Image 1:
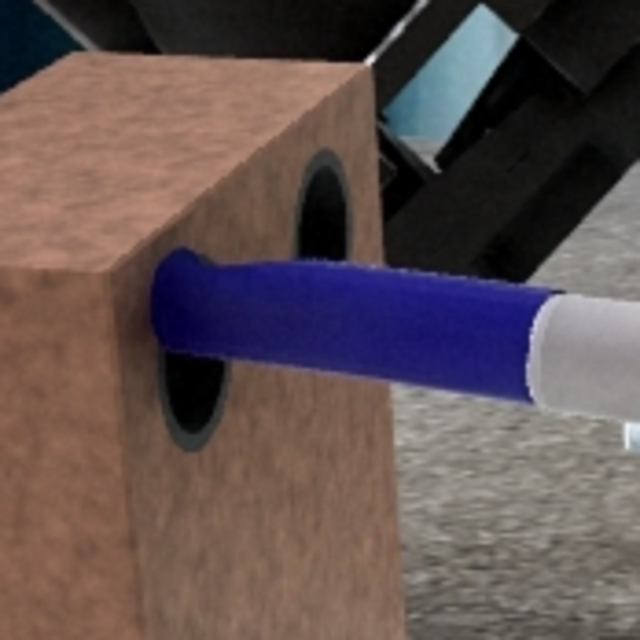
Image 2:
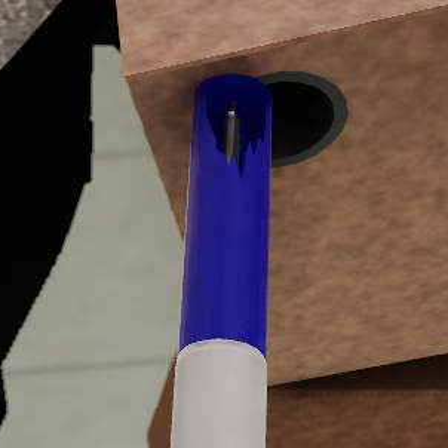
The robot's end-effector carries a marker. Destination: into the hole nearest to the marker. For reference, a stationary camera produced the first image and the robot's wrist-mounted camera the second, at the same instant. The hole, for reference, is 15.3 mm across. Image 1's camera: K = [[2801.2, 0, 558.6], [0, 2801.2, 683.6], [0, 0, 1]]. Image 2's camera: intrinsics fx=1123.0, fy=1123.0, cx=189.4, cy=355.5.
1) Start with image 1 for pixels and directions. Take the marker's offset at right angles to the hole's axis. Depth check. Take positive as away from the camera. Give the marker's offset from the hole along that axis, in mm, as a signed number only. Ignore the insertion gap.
-7.4

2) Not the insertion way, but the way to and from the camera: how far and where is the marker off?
7.4 mm too close to the camera

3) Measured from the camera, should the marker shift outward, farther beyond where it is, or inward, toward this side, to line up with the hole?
Outward

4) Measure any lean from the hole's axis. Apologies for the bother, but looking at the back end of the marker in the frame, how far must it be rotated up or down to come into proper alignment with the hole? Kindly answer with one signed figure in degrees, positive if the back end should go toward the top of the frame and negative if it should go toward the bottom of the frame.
+3.4°

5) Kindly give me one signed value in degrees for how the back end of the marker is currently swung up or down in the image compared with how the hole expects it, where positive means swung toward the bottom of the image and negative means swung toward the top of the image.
+3.4°

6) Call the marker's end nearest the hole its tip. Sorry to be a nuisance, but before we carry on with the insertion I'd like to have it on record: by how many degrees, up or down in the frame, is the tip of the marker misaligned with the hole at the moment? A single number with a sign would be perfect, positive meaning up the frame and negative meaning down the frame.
+3.4°

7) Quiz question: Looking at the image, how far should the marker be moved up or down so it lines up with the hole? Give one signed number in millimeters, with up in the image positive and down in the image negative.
-5.2 mm

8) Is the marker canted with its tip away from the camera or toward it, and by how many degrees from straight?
Tip away from the camera, 8.4°

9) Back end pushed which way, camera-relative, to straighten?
Away from the camera.

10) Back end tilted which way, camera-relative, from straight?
Toward the camera.
